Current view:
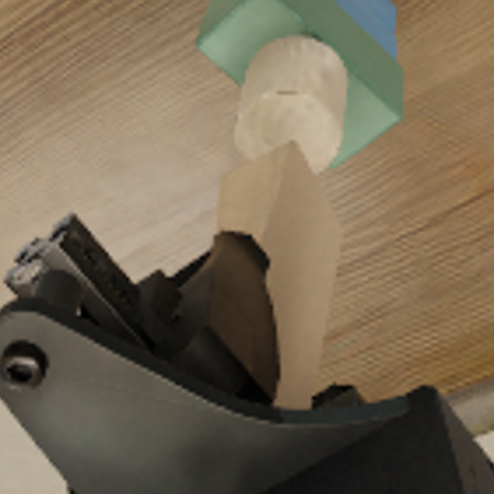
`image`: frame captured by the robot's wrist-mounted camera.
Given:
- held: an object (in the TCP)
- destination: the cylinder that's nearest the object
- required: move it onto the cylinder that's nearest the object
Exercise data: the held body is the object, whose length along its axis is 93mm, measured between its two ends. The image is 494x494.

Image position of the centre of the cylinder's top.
[287, 138]

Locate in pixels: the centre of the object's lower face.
[286, 199]

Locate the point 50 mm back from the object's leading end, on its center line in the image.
[273, 305]

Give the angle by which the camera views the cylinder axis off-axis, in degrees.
35°

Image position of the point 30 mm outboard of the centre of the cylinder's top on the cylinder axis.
[276, 207]

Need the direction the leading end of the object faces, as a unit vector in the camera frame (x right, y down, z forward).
[0.02, -0.43, 0.90]

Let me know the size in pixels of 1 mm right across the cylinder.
3.7

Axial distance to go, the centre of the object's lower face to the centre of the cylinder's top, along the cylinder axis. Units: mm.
26.8 mm

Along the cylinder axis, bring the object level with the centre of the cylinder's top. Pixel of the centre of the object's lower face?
[295, 138]

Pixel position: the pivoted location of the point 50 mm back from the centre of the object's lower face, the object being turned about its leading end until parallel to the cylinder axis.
[264, 347]

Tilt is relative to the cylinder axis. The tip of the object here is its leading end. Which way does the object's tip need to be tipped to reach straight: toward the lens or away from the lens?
Toward the lens, by 13°.

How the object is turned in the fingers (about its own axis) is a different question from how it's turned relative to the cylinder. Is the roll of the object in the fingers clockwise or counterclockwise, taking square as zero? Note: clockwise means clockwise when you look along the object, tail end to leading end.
clockwise

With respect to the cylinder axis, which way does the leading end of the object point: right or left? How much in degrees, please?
left, 1°
